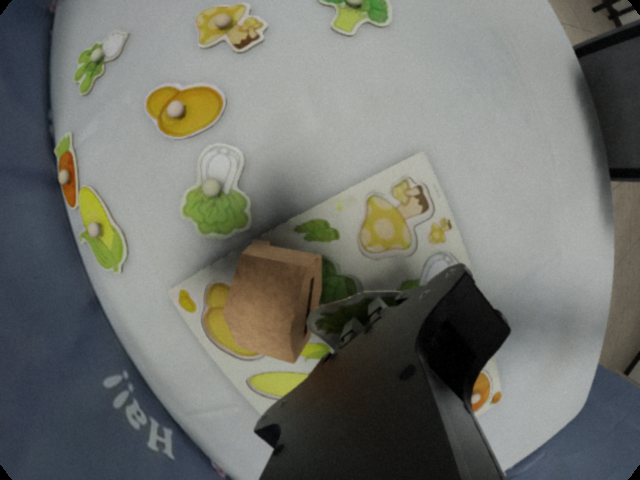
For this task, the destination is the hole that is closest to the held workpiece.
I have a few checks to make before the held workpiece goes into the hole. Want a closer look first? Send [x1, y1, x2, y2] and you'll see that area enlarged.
[200, 250, 360, 410]
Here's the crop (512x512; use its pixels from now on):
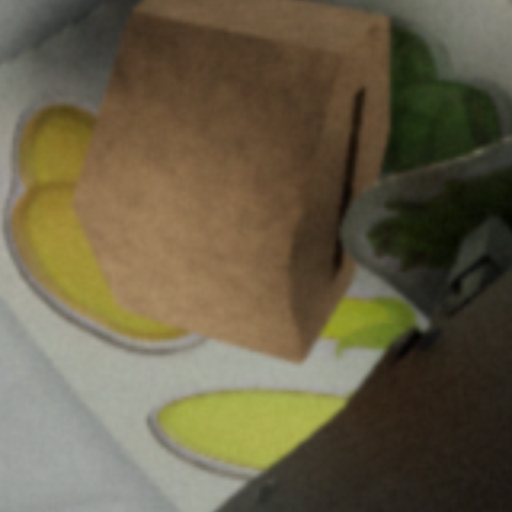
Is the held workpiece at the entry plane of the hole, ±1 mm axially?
Yes
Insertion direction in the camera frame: [-0.96, -0.16, 0.21]
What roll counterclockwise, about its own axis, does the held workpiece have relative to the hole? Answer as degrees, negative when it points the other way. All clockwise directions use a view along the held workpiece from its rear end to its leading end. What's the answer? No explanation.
-7
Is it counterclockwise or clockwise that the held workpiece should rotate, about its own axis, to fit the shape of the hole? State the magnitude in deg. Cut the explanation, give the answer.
Counterclockwise, 7°
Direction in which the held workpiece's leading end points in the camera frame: [-0.97, -0.14, 0.21]
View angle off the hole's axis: 78°
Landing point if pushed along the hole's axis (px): (338, 221)
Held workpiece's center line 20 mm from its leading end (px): (455, 245)
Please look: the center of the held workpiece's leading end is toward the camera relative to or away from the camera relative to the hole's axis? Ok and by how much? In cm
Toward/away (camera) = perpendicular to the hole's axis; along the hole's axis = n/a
Unclear from this view: probably between 0.80 cm toward and 0.40 cm away. A closer look or another angle would help.
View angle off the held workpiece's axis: 78°
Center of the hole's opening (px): (348, 187)
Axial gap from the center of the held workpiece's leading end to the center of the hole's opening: 0.08 cm
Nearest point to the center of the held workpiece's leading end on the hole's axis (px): (352, 188)
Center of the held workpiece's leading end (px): (343, 222)
